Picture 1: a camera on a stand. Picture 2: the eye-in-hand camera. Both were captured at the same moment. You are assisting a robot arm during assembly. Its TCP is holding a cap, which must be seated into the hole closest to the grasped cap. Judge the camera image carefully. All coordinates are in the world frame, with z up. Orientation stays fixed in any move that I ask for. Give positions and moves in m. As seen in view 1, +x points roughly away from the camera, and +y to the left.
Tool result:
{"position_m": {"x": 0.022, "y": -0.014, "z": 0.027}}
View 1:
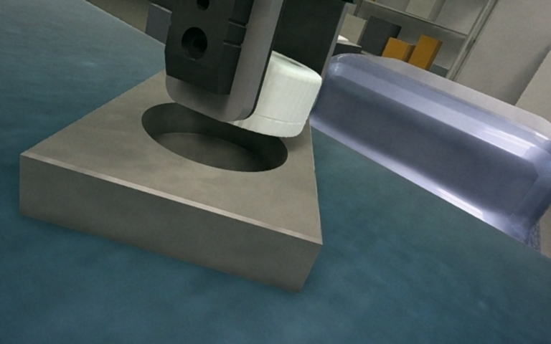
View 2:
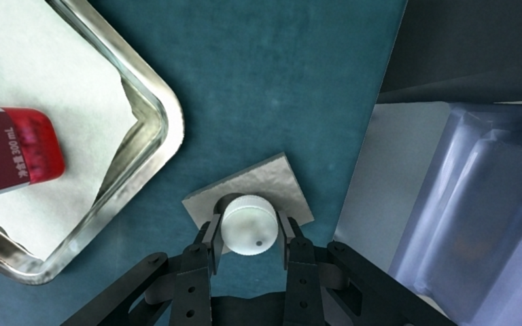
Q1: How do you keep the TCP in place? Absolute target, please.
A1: {"x": 0.022, "y": -0.014, "z": 0.027}

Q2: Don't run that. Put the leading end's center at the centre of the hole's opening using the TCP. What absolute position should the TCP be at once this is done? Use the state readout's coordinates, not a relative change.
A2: {"x": 0.011, "y": -0.011, "z": 0.021}
